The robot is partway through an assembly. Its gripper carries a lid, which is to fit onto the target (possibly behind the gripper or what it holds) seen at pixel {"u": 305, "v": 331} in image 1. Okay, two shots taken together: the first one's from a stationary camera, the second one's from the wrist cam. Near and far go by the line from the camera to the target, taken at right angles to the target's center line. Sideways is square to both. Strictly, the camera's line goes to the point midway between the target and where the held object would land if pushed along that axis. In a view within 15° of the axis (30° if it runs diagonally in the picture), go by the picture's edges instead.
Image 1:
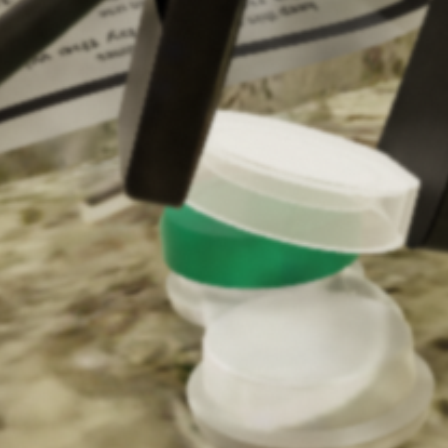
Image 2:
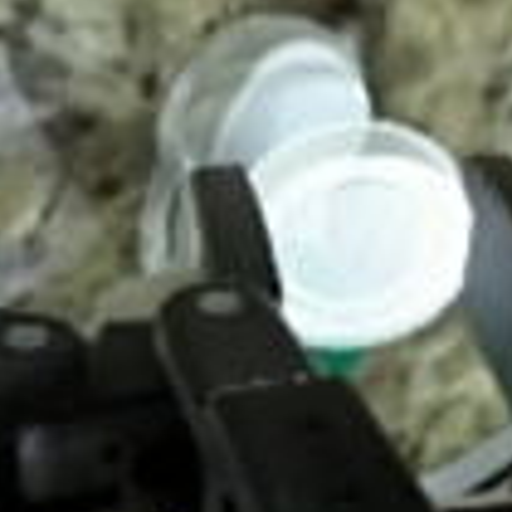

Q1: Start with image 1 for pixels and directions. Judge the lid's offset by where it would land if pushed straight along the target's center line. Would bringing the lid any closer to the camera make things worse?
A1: No

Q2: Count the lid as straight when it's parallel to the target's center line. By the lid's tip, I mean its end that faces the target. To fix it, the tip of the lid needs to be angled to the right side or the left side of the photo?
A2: It needs to be angled to the right side.

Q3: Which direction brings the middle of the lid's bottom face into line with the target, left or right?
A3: right

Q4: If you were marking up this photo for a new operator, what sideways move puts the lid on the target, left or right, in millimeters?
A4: Right, 2.3 mm

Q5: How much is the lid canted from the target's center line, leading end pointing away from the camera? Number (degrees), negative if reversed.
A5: -5.8

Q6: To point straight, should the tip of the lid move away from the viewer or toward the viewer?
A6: away
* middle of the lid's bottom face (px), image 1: [281, 203]
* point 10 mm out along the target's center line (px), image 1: [302, 261]
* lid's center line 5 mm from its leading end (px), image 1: [291, 165]
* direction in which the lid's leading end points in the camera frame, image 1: [-0.23, 0.91, 0.35]
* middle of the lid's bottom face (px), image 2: [348, 223]
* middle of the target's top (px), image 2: [286, 141]
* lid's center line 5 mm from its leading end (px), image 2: [354, 245]
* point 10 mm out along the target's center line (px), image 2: [318, 177]
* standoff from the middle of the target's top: 16.5 mm
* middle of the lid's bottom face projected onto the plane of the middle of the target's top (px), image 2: [294, 163]
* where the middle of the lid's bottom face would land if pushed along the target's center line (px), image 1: [287, 320]

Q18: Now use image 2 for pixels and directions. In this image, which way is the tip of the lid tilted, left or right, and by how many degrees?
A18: Right, 15.7 degrees

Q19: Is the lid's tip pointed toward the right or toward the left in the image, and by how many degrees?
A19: Toward the right, 15.7°
